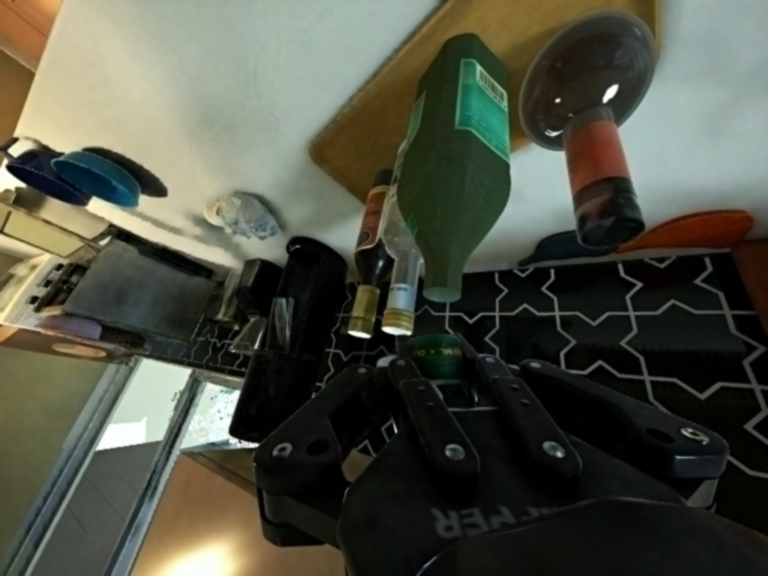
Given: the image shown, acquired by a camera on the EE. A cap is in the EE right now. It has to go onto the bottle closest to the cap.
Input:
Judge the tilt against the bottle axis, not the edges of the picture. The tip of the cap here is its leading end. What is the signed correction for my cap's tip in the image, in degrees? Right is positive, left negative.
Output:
11°
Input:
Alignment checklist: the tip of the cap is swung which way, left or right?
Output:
left
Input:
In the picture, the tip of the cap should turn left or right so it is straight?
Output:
right
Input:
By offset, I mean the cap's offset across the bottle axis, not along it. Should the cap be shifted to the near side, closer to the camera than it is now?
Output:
No
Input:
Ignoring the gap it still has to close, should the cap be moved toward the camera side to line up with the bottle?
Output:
No
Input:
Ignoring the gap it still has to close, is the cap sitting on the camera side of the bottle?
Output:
Yes
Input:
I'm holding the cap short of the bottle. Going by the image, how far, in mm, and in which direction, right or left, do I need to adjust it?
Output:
2.9 mm, right
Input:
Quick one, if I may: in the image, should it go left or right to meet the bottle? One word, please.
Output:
right
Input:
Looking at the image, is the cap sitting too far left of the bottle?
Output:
Yes
